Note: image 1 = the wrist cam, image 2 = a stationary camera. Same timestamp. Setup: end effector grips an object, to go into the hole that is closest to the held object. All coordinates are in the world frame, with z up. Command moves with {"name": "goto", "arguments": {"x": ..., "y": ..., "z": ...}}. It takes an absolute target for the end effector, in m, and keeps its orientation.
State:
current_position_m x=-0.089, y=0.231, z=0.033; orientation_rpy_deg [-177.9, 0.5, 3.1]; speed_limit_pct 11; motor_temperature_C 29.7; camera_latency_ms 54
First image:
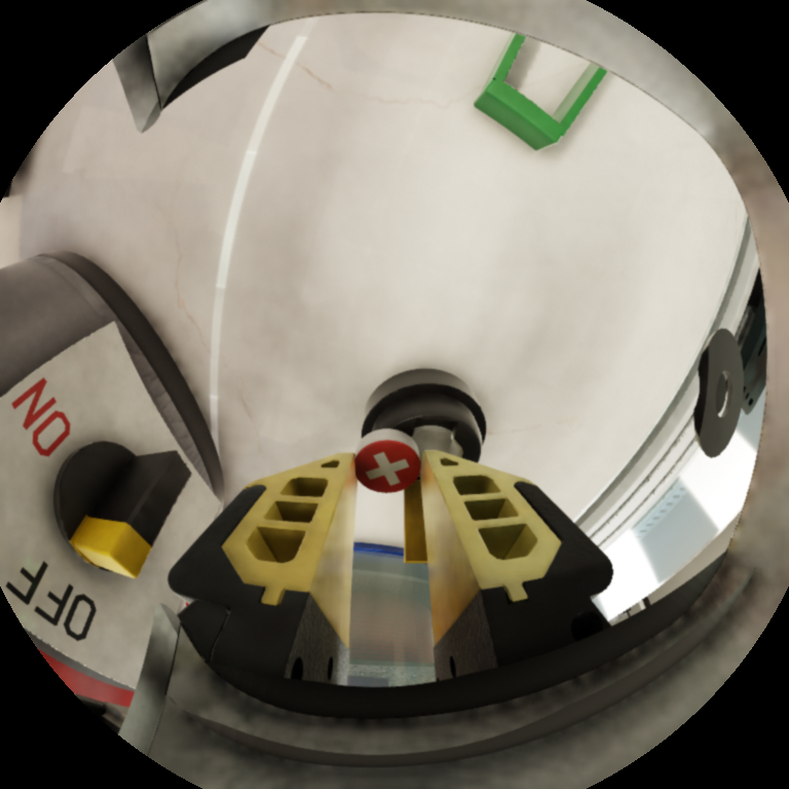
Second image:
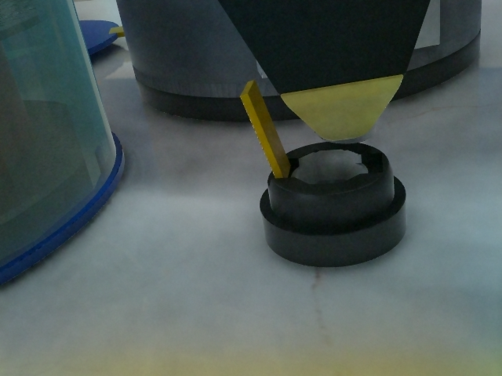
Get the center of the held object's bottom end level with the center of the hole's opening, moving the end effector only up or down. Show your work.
Now at x=-0.089, y=0.231, z=0.033
Move by x=0.000, y=0.000, z=-0.005
x: -0.089 + 0.000 = -0.089
y: 0.231 + 0.000 = 0.231
z: 0.033 - 0.005 = 0.028
So: {"name": "goto", "arguments": {"x": -0.089, "y": 0.231, "z": 0.028}}
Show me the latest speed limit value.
11%
